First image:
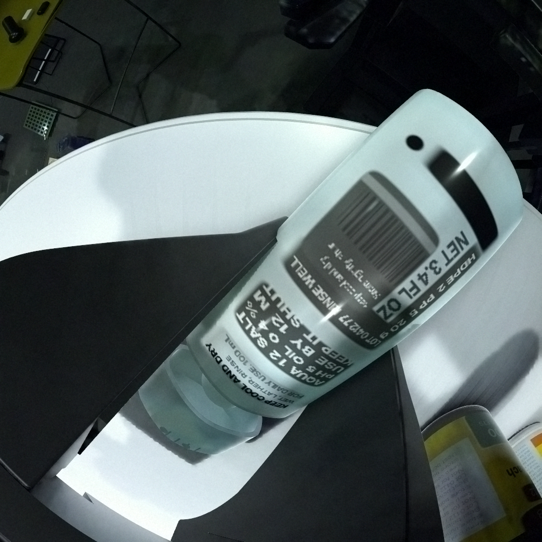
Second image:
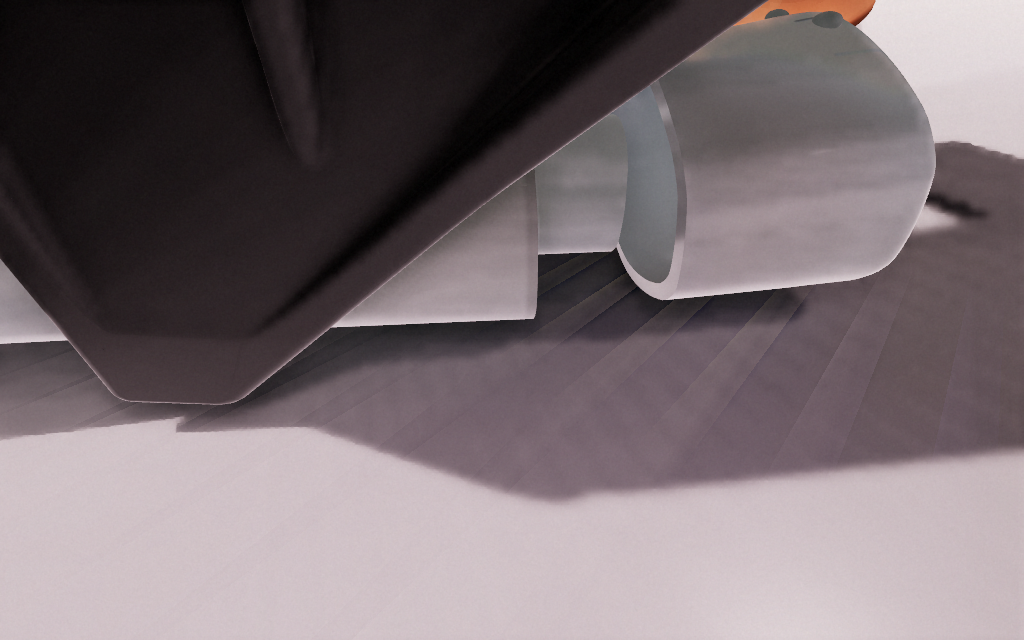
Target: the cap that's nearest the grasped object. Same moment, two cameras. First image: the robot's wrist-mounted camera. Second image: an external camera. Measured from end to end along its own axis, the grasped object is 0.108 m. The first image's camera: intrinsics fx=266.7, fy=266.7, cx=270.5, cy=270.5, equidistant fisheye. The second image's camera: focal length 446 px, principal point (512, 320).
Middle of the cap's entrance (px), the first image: (215, 392)
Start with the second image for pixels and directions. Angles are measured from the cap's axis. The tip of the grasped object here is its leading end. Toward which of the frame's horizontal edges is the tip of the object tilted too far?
Toward the bottom edge
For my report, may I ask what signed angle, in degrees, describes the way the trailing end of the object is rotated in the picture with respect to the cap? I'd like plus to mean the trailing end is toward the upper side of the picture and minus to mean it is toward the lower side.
+4.8°
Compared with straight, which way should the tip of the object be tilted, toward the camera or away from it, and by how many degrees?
Toward the camera, 3.9°
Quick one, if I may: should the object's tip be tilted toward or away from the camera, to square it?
Toward
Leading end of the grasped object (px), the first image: (222, 386)
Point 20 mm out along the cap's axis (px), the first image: (252, 364)
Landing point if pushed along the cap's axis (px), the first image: (218, 388)
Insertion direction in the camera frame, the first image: [-0.69, 0.67, 0.27]
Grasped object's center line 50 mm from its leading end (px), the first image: (326, 302)
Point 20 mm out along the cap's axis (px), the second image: (480, 186)
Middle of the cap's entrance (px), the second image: (627, 167)
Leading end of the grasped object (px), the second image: (609, 185)
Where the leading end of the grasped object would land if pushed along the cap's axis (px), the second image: (625, 183)
